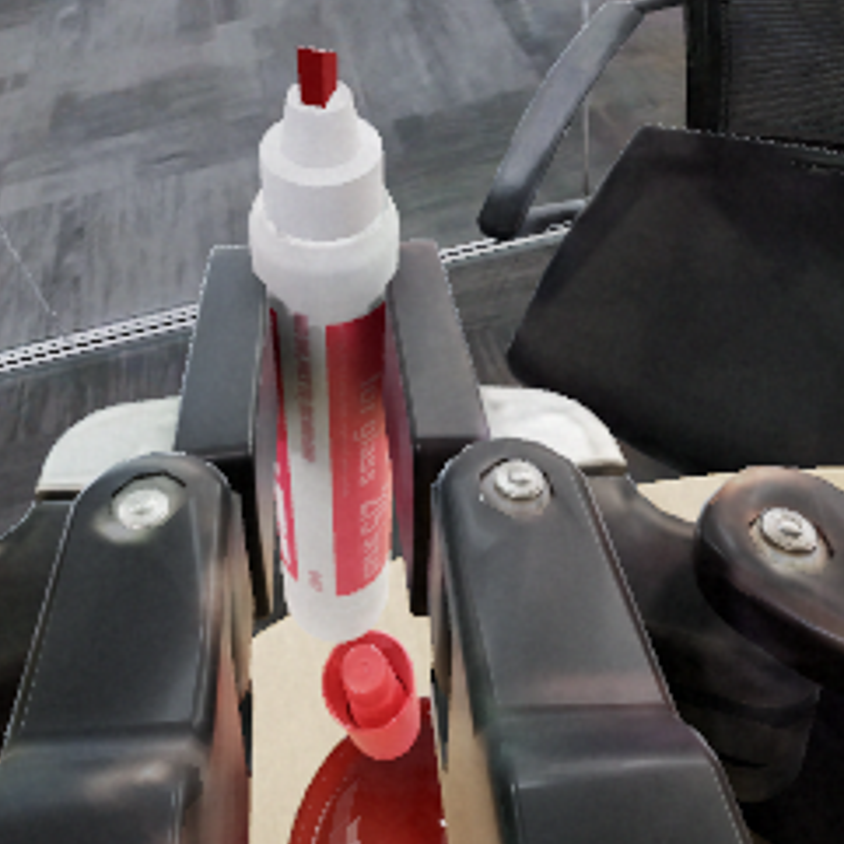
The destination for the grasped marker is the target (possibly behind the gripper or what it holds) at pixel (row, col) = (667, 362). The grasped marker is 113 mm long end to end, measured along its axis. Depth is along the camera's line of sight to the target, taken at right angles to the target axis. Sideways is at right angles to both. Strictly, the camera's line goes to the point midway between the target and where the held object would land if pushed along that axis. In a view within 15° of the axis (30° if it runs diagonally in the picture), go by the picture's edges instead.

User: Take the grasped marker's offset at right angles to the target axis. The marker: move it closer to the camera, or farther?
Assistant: Closer

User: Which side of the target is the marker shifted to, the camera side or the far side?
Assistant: The far side, 2.8 mm.

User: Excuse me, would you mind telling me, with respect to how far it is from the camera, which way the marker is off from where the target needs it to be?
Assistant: Too far from the camera

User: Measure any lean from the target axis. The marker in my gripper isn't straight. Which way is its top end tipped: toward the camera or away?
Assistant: Toward the camera.

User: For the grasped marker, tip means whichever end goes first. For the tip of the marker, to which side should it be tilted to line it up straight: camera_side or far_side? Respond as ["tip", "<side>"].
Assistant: ["tip", "camera_side"]

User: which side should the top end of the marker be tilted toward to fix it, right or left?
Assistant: left

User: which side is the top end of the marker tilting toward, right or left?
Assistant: right
